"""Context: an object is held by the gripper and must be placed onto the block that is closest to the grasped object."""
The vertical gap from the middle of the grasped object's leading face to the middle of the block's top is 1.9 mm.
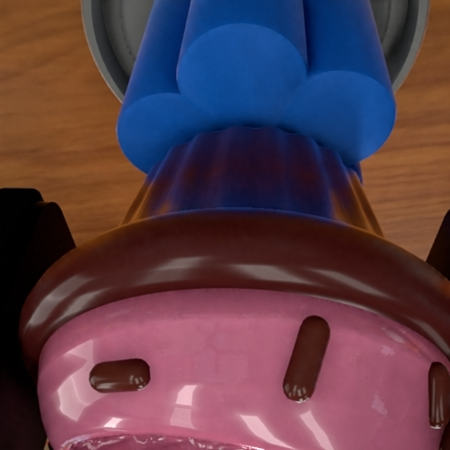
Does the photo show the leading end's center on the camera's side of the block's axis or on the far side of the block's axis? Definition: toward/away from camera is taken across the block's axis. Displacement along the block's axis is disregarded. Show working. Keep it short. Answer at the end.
Leading end at x=251, y=209, block at x=254, y=153
Gap along the axis ≈ 1.9 mm
Pushed straight on, it lands at x=252, y=200
Its miss has a component of 46.1 px away from the camera
Scale that way ≈ 4.92 px/mm
Offset = 46.1 / 4.92 = 9.4 mm
Final answer: Far side
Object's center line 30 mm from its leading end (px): x=242, y=403
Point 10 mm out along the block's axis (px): x=252, y=206
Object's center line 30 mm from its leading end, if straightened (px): x=244, y=403
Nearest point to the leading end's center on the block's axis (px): x=254, y=163
